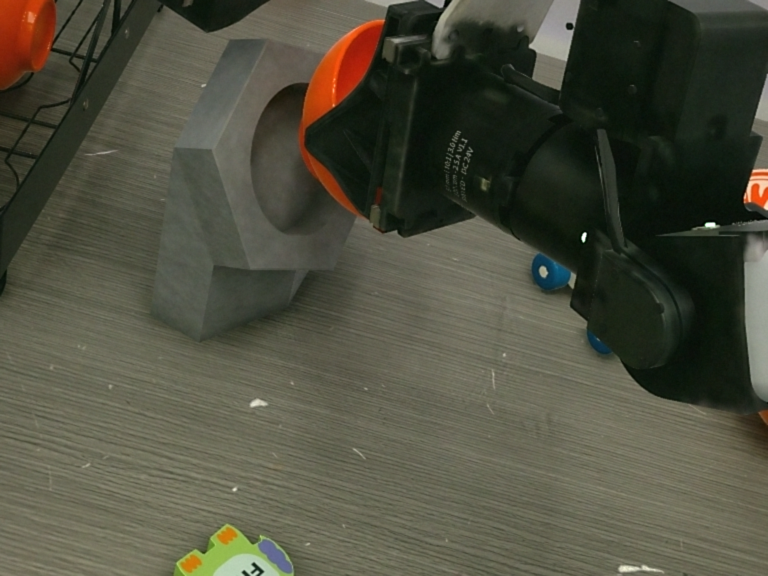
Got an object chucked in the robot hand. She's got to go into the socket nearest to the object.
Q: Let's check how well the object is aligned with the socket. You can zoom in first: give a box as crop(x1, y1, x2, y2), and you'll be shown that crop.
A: crop(130, 0, 440, 310)
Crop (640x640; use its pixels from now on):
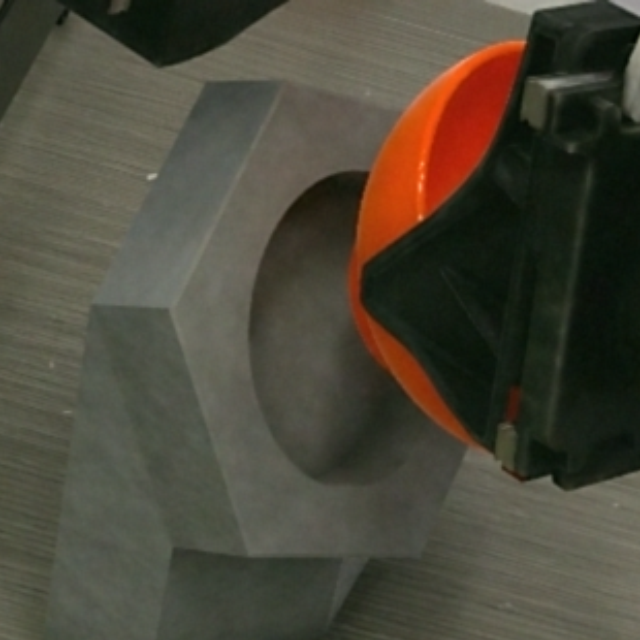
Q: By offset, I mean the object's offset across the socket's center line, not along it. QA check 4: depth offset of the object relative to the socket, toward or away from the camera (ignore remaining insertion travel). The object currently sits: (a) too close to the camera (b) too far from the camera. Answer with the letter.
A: b
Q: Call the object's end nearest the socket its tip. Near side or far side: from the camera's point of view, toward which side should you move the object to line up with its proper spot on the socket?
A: Near side
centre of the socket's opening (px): (357, 331)
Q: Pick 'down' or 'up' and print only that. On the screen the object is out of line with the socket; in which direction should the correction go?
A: down
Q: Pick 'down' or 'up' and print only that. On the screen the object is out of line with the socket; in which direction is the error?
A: up
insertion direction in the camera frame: [-0.80, -0.11, 0.58]
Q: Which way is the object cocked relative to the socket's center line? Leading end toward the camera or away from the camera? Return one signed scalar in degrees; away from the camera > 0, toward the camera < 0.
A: 3.0
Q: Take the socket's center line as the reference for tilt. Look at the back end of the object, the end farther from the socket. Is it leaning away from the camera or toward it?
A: Toward it
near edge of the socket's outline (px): (248, 326)
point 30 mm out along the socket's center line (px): (443, 336)
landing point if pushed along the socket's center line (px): (391, 299)
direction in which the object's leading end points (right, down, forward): [-0.76, 0.12, 0.64]
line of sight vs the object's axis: 49.3°
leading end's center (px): (408, 299)
